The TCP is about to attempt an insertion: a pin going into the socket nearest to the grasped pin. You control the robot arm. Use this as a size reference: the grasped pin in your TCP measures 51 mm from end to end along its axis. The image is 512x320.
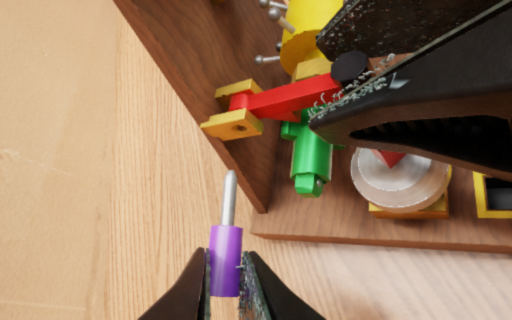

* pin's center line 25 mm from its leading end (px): (226, 227)
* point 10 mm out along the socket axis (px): (236, 147)
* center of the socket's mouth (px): (240, 129)
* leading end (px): (231, 170)
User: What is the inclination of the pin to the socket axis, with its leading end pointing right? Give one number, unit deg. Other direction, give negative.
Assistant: -6
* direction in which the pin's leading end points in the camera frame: [0.05, -0.93, 0.36]
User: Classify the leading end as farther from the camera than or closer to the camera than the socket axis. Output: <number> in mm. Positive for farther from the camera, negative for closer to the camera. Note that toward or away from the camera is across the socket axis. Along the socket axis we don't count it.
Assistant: -5.7
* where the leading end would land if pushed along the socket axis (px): (240, 123)
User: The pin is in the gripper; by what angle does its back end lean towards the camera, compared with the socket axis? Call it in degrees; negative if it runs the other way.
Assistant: 0
